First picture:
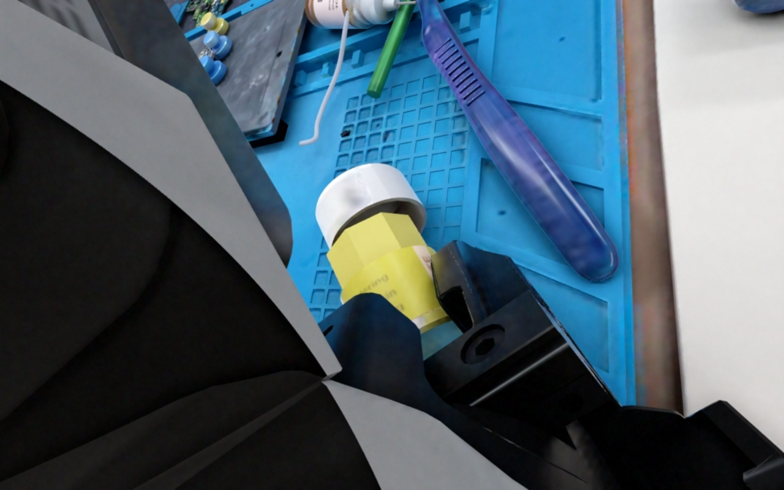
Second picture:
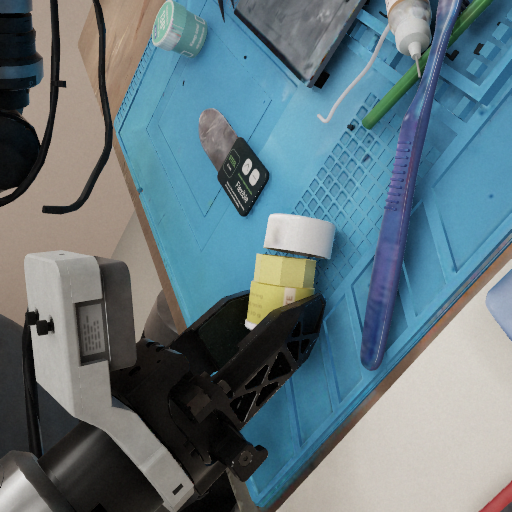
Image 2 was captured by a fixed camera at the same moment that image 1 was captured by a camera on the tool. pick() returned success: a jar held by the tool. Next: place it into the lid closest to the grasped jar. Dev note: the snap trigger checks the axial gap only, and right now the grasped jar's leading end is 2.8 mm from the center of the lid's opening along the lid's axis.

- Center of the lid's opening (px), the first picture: (380, 235)
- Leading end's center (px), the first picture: (370, 243)
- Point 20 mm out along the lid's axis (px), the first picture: (406, 283)
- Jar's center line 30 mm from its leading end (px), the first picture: (413, 322)
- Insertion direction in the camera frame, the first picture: [-0.41, -0.74, 0.53]
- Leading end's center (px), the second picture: (286, 256)
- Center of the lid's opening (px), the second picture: (296, 253)
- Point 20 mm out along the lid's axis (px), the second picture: (290, 291)
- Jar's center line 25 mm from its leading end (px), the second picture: (280, 305)
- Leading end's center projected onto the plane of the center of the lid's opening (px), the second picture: (287, 251)
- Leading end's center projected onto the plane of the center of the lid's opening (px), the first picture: (367, 236)

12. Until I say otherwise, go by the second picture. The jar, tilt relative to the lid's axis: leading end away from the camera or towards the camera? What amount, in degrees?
Towards, 4°

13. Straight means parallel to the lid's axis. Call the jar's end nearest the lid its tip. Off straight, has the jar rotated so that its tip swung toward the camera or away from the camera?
Toward the camera

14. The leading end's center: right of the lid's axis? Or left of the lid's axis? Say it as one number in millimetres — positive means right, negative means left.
-5

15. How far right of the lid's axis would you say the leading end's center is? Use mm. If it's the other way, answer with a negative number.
-5

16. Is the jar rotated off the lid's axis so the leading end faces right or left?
Left

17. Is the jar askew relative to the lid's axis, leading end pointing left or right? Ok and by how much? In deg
Left, 3°
